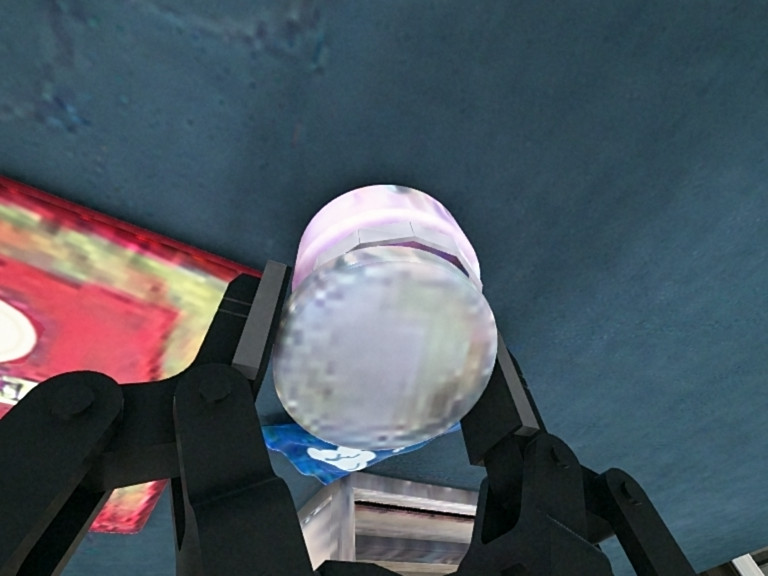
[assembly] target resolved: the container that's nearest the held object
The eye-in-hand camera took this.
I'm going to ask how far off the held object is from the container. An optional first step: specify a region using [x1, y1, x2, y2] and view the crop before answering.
[180, 120, 550, 490]
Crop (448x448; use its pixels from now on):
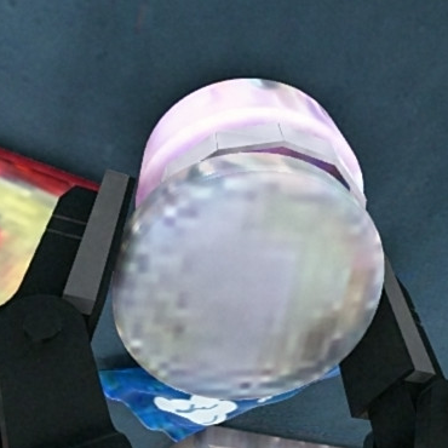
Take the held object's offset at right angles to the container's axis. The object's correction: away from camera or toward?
Toward the camera.
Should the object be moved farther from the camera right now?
No
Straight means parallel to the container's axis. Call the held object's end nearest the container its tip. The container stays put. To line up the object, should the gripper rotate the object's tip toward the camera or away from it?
Rotate the tip 13.7° toward the camera.
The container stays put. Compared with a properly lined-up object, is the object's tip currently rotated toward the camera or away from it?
The tip is rotated 13.7° away from the camera.
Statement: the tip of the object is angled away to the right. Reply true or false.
false
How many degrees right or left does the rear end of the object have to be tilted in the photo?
4.4° left.
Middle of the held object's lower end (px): (247, 274)
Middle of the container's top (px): (259, 236)
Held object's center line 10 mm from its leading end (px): (254, 300)
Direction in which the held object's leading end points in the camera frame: [-0.15, -0.40, 0.90]
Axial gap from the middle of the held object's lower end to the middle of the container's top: 9 mm
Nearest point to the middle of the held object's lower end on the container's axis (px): (265, 264)
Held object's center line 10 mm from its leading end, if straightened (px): (252, 309)
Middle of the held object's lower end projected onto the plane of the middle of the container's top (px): (242, 247)
